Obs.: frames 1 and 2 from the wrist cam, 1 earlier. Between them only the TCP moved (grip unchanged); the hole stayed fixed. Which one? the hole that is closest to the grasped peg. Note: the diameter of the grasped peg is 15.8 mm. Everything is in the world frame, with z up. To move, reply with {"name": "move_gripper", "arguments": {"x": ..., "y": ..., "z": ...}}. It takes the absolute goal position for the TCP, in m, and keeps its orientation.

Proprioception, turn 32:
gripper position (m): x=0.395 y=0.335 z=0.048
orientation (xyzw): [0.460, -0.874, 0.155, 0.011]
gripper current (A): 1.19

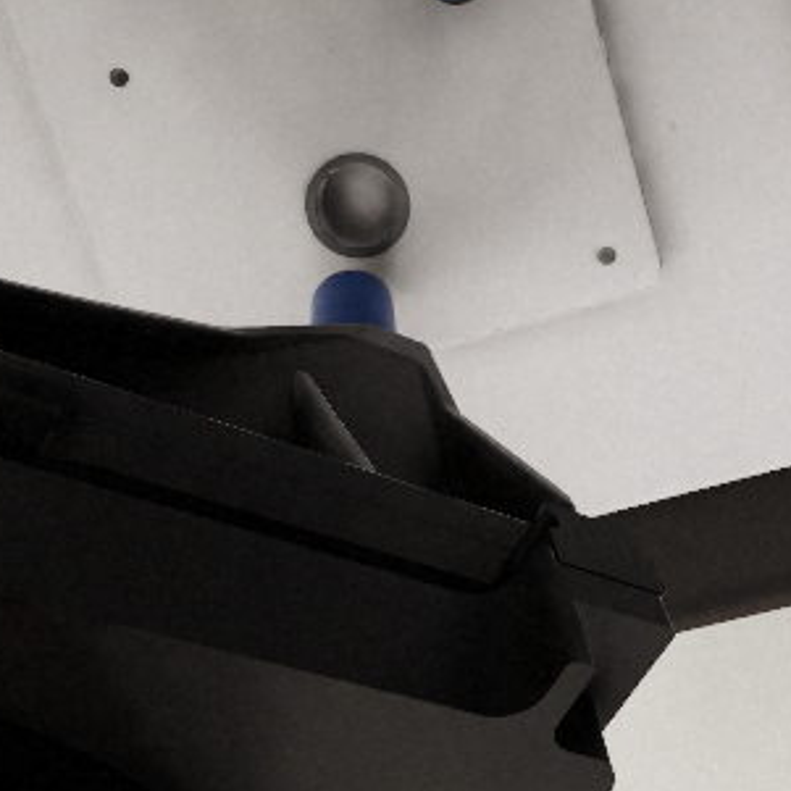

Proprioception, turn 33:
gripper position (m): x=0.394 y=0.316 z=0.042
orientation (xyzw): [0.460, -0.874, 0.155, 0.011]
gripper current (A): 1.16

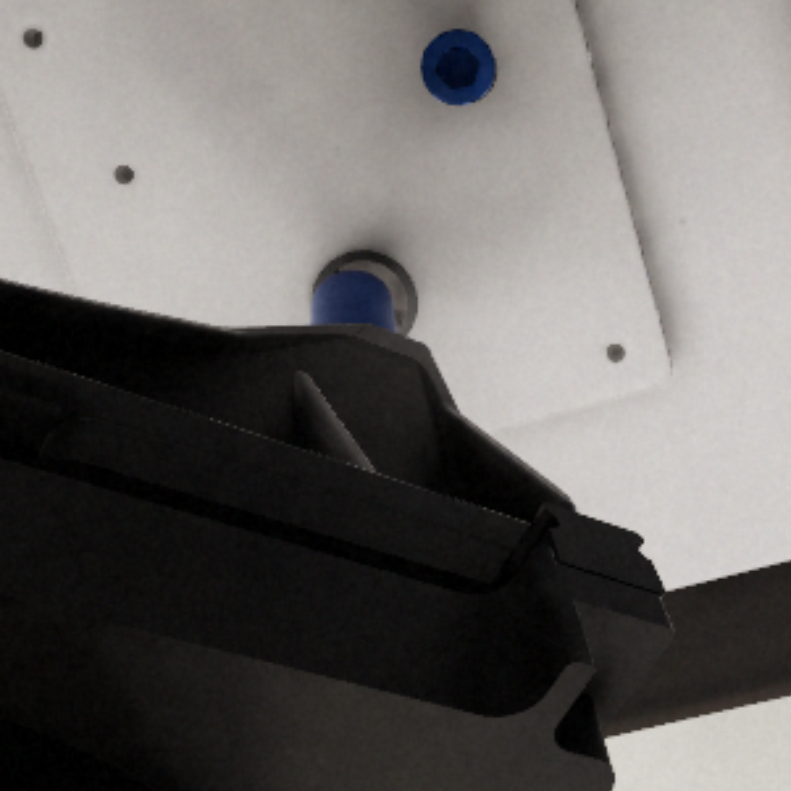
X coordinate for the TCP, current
0.394
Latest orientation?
[0.460, -0.874, 0.155, 0.011]
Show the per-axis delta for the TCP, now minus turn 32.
x=-0.001 y=-0.019 z=-0.006
